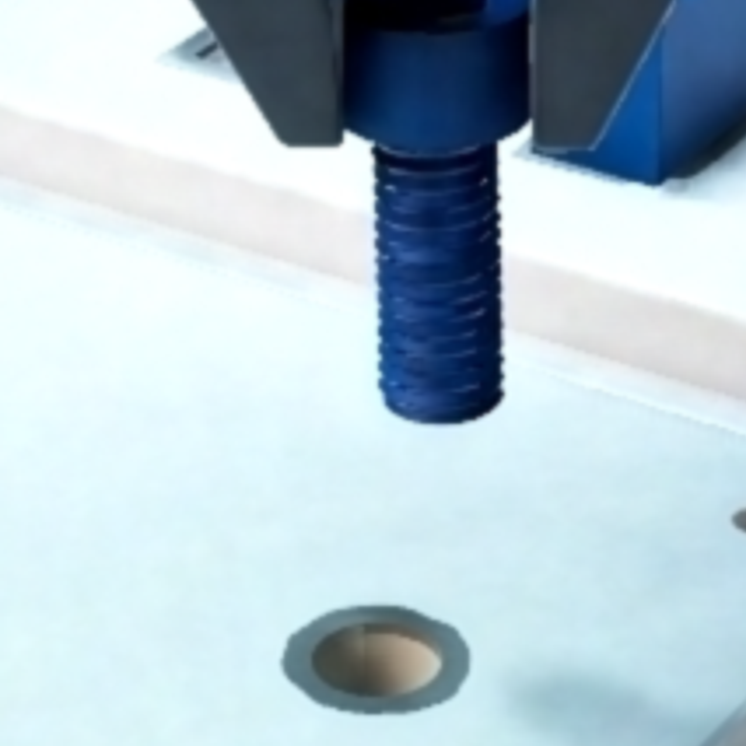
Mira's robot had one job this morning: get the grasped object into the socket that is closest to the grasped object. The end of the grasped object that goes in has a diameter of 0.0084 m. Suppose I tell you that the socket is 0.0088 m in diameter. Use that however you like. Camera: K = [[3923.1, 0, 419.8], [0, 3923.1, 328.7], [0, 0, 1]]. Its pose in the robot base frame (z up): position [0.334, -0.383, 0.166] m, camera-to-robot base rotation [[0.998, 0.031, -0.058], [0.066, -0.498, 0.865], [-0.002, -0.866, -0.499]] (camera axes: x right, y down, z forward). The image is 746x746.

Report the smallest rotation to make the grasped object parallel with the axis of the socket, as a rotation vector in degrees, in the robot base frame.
[4, 1, 0]
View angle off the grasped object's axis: 64 degrees
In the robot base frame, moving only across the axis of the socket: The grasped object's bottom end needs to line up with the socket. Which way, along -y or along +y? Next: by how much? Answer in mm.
-y, 3.3 mm
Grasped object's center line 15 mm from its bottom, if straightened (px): (441, 195)
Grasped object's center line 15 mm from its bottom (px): (437, 187)
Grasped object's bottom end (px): (441, 397)
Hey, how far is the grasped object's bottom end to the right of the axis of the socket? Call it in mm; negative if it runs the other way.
4.4
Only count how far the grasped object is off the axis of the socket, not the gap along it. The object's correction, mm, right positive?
-4.4 mm
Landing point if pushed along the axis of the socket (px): (441, 633)
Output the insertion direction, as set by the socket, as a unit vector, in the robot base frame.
[0.00, 0.00, -1.00]
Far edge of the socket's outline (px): (377, 622)
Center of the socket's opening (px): (376, 659)
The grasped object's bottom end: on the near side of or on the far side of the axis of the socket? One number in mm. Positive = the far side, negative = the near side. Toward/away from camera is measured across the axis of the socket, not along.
3.0
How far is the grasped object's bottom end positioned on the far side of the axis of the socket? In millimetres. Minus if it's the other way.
3.0
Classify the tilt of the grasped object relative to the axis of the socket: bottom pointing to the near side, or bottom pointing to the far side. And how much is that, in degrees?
Near side, 5 degrees
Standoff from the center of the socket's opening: 18.8 mm
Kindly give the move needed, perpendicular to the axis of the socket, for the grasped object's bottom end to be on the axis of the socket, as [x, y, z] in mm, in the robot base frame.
[-4.1, -3.3, 0.0]
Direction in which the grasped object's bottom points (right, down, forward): [0.02, 0.90, 0.43]
